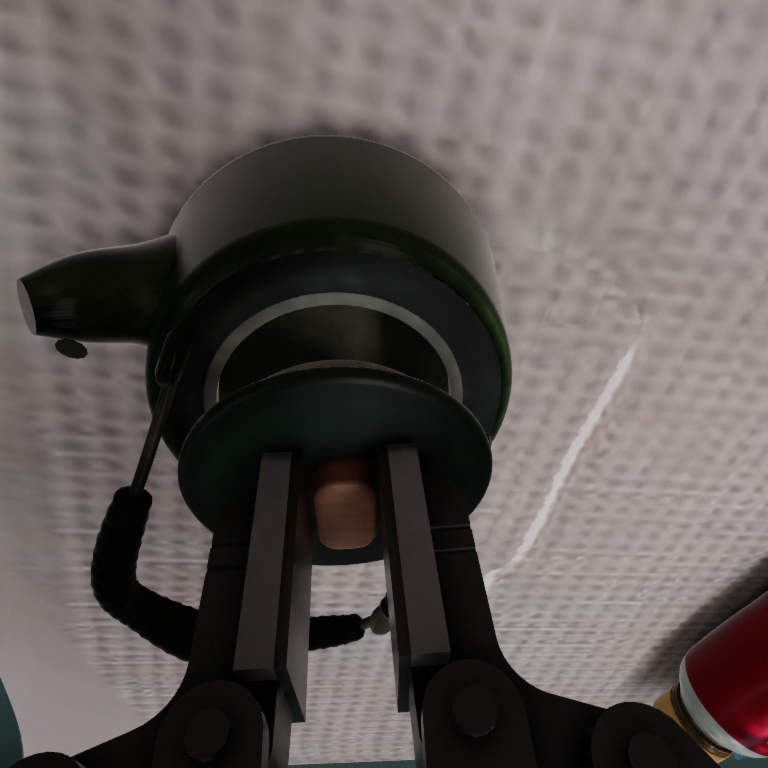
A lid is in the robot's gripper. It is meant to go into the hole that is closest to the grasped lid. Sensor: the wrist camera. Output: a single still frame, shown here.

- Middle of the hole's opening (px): (336, 410)
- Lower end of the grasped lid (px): (338, 439)
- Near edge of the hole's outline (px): (332, 304)
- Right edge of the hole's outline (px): (451, 405)
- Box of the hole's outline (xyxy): [215, 305, 451, 491]
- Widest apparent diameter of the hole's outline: 237 px
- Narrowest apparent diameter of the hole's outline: 186 px
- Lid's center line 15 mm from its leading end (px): (339, 497)
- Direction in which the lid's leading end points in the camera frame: [-0.08, -0.69, 0.72]
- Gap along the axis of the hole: 10.5 mm
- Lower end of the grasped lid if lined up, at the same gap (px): (337, 440)
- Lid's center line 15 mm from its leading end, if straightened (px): (340, 490)
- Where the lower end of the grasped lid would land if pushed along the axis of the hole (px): (337, 409)
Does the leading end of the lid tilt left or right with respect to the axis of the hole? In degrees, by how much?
1° right
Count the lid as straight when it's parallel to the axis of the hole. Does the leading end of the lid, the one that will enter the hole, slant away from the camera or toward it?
toward
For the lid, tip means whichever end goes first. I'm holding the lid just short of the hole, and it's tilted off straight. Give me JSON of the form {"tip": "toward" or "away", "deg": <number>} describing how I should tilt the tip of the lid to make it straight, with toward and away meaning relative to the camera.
{"tip": "away", "deg": 8}
